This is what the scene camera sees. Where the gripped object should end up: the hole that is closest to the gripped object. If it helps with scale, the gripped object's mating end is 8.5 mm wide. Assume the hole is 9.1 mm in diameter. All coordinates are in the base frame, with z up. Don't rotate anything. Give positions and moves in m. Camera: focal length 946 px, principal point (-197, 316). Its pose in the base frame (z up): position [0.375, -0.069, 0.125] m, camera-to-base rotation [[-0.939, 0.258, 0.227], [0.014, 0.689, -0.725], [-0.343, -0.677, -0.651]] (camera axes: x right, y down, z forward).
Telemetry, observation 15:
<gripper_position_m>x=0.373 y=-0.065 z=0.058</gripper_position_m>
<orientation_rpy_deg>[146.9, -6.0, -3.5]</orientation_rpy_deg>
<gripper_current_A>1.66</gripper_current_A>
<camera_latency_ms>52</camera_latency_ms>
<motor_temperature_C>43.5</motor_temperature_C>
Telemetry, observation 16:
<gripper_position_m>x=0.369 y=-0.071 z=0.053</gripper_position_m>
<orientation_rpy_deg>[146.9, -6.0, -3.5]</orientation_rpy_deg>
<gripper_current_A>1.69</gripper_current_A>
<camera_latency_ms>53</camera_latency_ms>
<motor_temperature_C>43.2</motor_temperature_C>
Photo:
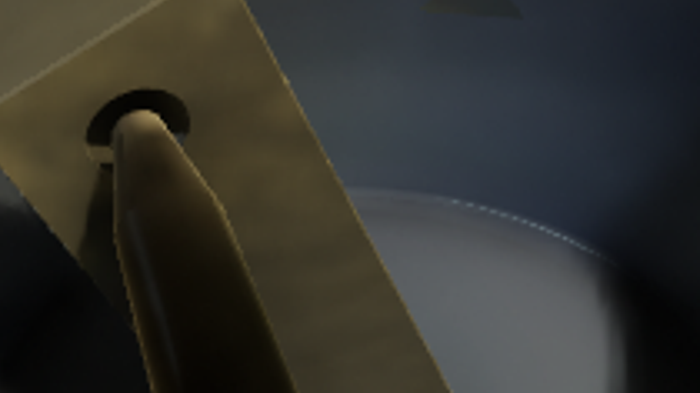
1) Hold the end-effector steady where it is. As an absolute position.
x=0.369 y=-0.071 z=0.053
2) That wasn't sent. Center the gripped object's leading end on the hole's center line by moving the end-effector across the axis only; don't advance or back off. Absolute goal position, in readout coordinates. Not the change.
x=0.369 y=-0.071 z=0.051
